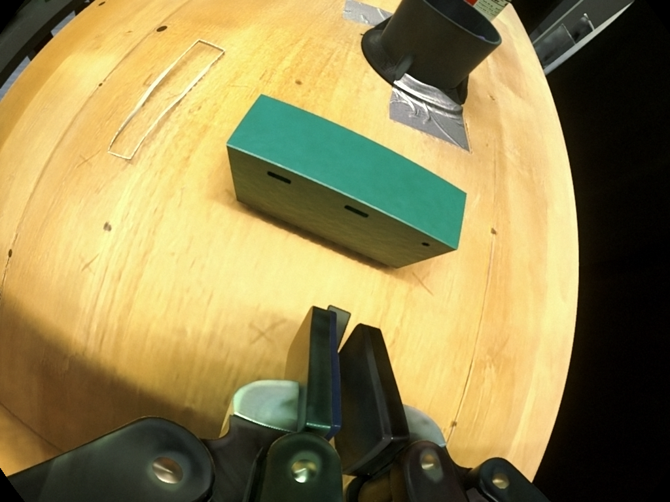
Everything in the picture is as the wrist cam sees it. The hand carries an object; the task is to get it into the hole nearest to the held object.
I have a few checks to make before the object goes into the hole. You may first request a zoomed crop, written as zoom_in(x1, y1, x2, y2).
zoom_in(260, 180, 450, 370)
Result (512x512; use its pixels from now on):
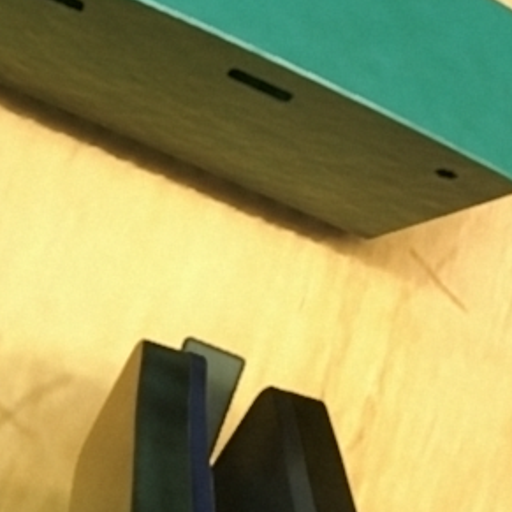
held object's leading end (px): (216, 346)
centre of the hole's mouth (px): (260, 85)
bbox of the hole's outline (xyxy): [224, 66, 296, 103]
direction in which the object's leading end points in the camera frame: [0.34, -0.89, 0.29]
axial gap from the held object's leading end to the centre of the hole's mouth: 34.6 mm
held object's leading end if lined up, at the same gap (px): (171, 331)
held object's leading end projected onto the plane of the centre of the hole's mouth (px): (303, 92)
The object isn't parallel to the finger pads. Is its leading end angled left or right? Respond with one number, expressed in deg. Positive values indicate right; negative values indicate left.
3
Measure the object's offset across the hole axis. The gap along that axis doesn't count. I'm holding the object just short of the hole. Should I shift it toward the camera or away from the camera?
I should shift it away from the camera.
